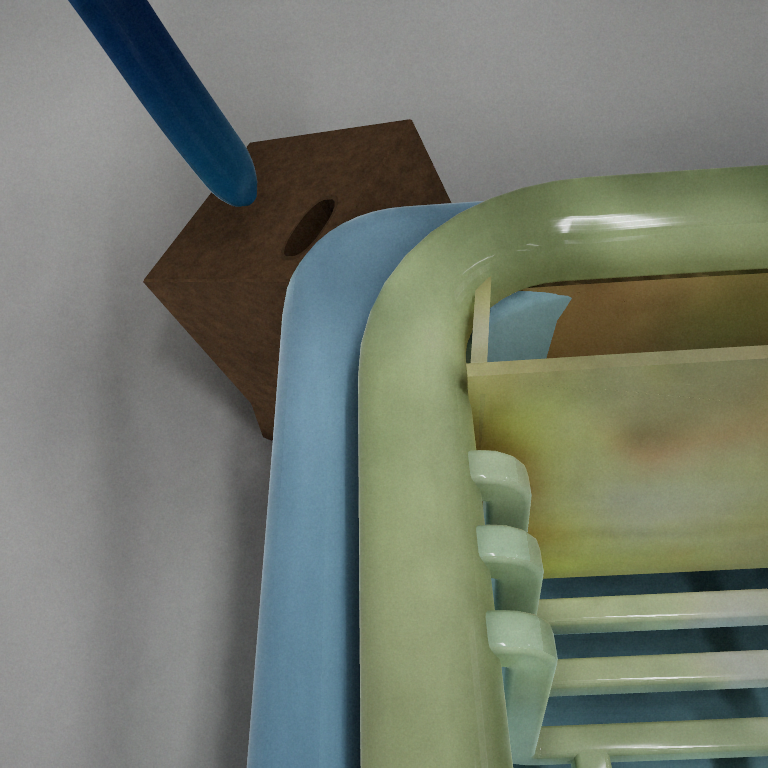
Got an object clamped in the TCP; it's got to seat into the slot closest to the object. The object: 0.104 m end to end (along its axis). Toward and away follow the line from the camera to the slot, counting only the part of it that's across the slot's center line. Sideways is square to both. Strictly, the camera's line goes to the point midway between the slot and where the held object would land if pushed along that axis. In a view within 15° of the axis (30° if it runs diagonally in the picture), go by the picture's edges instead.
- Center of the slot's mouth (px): (309, 227)
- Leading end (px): (250, 200)
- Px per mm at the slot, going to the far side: 2.6
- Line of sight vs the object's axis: 65°
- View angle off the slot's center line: 61°
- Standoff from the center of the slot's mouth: 11.1 mm
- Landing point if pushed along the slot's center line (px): (281, 244)
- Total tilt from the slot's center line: 0°
